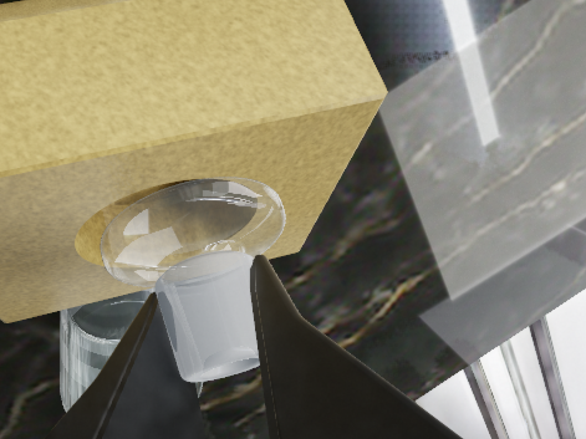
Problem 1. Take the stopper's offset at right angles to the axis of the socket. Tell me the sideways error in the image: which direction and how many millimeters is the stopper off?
Right, 4.7 mm
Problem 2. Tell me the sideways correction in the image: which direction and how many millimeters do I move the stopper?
Left, 4.7 mm
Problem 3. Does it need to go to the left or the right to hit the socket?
left
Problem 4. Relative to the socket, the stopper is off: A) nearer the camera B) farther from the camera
A
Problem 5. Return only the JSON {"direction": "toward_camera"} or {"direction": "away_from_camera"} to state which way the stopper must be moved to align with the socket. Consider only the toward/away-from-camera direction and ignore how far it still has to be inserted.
{"direction": "away_from_camera"}
